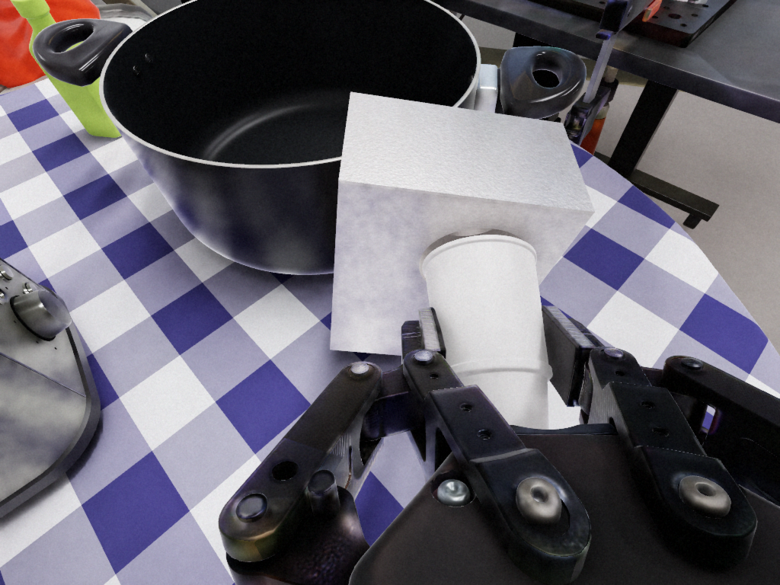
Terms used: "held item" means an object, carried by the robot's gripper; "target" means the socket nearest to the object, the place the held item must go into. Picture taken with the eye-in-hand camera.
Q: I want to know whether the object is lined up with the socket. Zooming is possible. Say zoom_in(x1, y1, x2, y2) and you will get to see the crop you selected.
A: zoom_in(310, 130, 620, 440)
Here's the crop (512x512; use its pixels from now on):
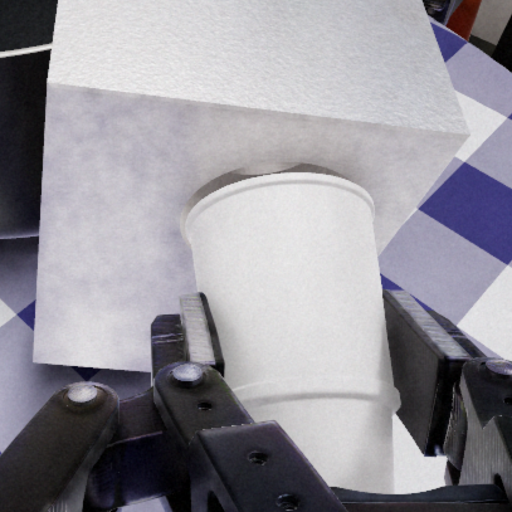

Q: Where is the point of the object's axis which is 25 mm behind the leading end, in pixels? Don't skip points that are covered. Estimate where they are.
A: (289, 313)

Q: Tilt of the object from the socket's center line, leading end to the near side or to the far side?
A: Near side

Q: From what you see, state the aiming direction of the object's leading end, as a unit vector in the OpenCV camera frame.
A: [-0.02, -0.91, 0.42]

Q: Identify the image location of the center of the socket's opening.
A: (271, 222)

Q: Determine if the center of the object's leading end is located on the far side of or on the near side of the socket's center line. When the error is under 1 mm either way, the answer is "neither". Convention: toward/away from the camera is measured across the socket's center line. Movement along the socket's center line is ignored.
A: Near side

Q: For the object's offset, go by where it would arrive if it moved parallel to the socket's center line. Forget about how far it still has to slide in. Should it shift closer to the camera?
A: No

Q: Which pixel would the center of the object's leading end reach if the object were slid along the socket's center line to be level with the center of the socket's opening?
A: (275, 204)

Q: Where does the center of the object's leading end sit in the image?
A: (277, 219)

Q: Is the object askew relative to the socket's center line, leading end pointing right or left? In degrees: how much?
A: 0°
